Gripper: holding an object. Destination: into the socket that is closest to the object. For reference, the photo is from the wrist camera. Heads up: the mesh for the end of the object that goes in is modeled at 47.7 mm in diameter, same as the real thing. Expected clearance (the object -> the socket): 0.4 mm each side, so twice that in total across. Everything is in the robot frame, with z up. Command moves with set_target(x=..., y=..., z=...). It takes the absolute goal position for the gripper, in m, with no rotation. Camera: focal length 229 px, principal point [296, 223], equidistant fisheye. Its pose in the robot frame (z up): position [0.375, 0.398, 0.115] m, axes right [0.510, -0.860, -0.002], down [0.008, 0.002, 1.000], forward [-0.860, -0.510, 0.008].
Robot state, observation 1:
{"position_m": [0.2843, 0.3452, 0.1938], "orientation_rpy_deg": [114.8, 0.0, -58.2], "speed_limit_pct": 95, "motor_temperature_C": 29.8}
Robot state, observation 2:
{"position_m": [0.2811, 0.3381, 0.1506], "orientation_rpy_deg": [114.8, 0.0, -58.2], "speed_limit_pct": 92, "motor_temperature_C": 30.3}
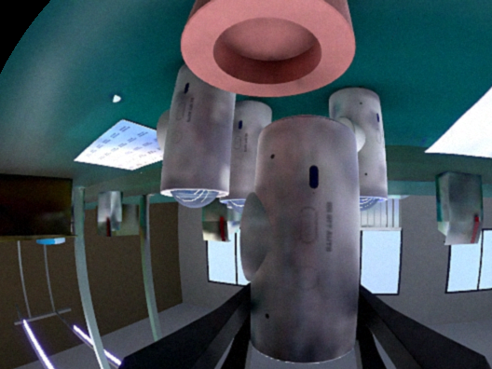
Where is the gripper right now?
[0.2811, 0.3381, 0.1506]
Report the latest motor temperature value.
30.3 C
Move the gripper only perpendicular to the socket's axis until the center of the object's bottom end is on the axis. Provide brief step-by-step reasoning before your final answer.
Now at [0.2811, 0.3381, 0.1506]
Move by [0.0115, 0.0285, 0.0000]
x: 0.2811 + 0.0115 = 0.2926
y: 0.3381 + 0.0285 = 0.3666
z: 0.1506 + 0.0000 = 0.1506
Answer: set_target(x=0.2926, y=0.3666, z=0.1506)
